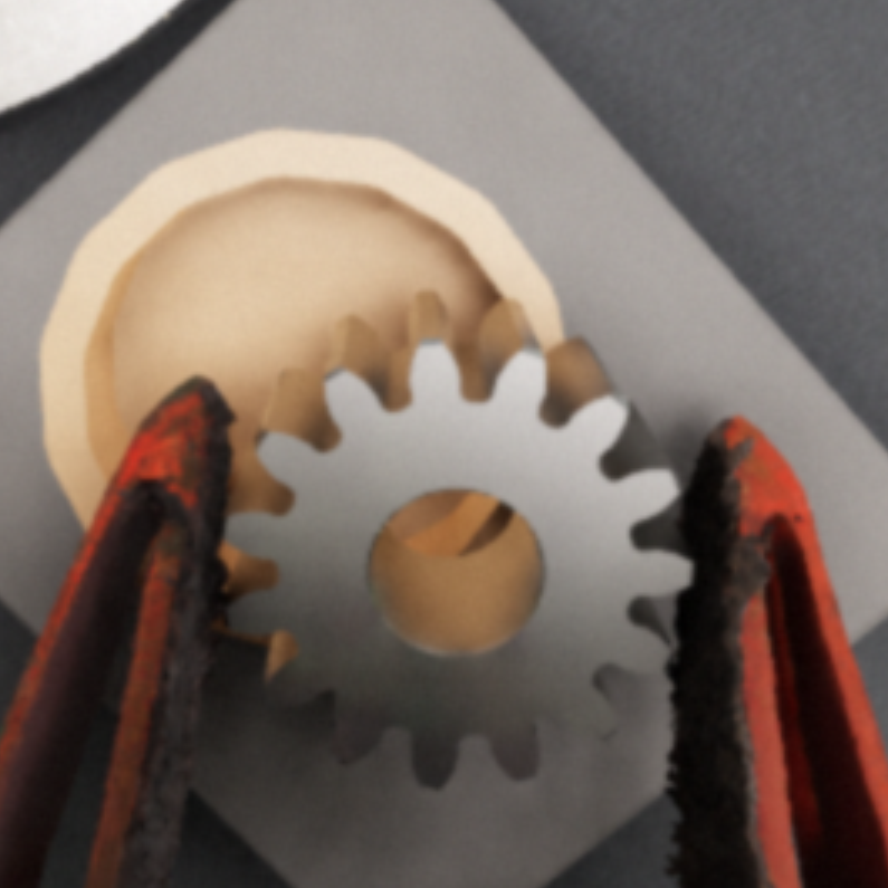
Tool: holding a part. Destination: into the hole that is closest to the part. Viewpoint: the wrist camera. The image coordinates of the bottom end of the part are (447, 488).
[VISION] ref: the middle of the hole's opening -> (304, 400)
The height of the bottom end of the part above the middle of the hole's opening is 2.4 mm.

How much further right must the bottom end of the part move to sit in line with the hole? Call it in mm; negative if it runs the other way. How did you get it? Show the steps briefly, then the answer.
Leading end at (447, 488), hole at (304, 400)
Gap along the axis ≈ 2.4 mm
Pushed straight in, it lands at (446, 481)
Its miss has a component of 149.0 px right
Scale that way ≈ 9.4 px/mm
Offset = 149.0 / 9.4 = 15.9 mm
Answer: -15.9
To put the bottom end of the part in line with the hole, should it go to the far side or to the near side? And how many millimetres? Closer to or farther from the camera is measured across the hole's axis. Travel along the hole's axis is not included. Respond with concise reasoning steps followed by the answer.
Leading end at (447, 488), hole at (304, 400)
Gap along the axis ≈ 2.4 mm
Pushed straight in, it lands at (446, 481)
Its miss has a component of 66.6 px to the far side
Scale that way ≈ 9.07 px/mm
Offset = 66.6 / 9.07 = 7.3 mm
Answer: 7.3 mm to the near side
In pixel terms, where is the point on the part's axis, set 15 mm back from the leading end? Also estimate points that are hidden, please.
(451, 535)
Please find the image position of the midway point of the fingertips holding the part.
(454, 473)
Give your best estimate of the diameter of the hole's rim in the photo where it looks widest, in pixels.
446
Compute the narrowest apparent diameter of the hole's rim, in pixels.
428
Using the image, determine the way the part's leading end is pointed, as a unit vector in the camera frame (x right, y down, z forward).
[0.02, -0.23, 0.97]
